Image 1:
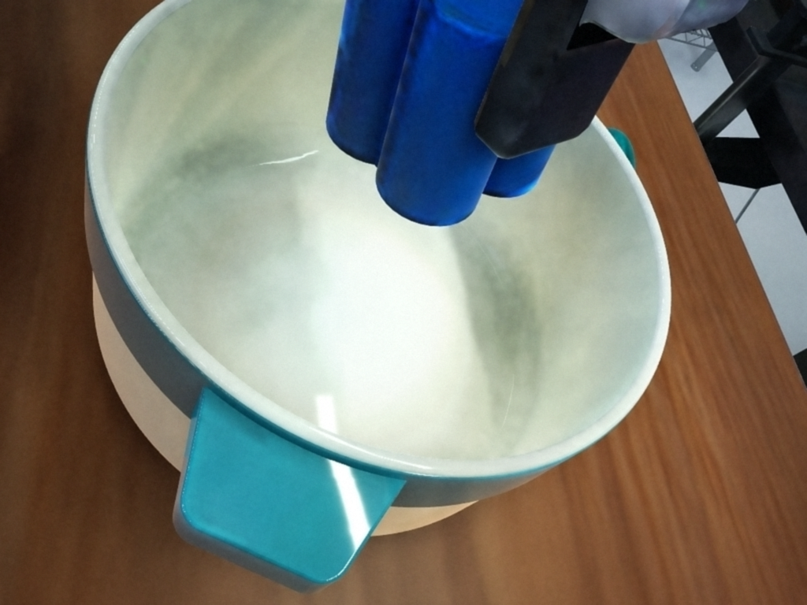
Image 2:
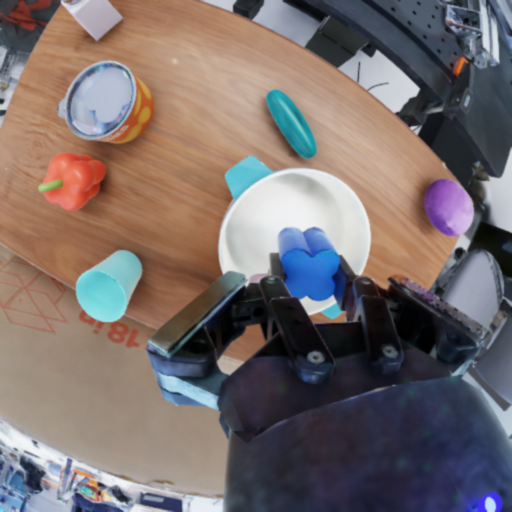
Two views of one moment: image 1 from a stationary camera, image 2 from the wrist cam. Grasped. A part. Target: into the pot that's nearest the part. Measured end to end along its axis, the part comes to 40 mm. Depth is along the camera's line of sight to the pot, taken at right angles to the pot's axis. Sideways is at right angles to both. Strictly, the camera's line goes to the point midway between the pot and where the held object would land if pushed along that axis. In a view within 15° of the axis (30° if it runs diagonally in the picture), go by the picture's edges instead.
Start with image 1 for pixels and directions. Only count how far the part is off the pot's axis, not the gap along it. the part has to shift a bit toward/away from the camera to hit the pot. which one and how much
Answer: toward, 3 mm
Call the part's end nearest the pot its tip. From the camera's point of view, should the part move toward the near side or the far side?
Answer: Toward the near side.
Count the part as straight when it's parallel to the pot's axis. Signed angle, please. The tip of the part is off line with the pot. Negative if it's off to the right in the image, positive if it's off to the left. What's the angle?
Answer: -9.8°
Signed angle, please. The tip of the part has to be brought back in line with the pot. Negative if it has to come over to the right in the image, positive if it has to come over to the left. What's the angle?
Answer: 9.8°
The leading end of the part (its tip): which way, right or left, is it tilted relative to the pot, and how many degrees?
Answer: Right, 9.8°
